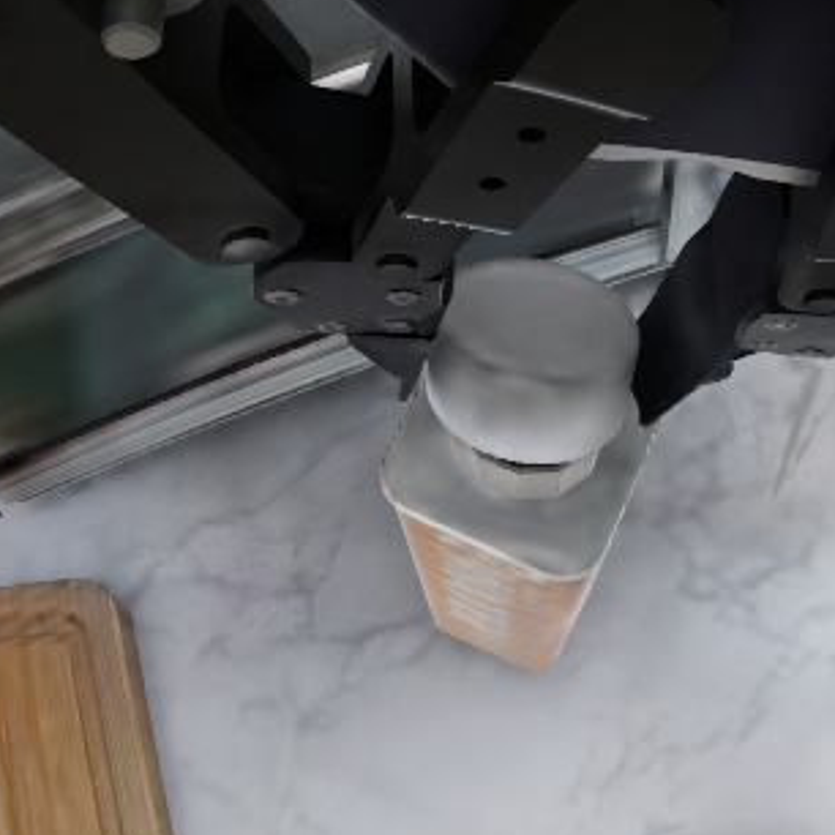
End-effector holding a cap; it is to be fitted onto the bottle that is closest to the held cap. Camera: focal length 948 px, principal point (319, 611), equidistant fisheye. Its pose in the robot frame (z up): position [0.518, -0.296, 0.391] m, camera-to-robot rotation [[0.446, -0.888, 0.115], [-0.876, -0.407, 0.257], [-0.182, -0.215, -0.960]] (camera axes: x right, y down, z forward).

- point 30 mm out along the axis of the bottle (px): (534, 336)
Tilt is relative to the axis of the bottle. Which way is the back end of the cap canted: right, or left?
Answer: It's canted right.
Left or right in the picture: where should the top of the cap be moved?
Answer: Left
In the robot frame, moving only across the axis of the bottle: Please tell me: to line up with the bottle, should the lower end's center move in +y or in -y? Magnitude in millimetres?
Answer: +y, 1 mm
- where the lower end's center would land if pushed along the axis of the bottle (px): (524, 425)
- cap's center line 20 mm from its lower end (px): (538, 318)
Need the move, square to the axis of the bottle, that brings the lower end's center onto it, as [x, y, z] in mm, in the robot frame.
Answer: [6.6, 1.0, 0.0]
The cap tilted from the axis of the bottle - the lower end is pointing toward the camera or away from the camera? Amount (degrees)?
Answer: toward, 23 degrees
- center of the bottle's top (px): (531, 400)
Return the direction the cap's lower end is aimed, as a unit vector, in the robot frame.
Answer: [-0.39, -0.04, -0.92]
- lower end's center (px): (525, 393)
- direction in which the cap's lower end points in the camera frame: [0.03, 0.56, 0.83]
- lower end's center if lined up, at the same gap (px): (533, 366)
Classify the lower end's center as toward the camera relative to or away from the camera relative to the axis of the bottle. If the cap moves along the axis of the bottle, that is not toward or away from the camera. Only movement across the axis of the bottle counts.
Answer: toward
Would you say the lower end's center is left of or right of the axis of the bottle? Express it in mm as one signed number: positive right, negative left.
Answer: -1
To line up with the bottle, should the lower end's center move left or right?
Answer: right
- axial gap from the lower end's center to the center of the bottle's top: 17 mm
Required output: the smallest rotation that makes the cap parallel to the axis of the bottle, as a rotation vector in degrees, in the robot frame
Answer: [3, -23, 0]
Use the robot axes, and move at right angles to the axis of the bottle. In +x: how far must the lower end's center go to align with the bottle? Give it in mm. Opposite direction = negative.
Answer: 7
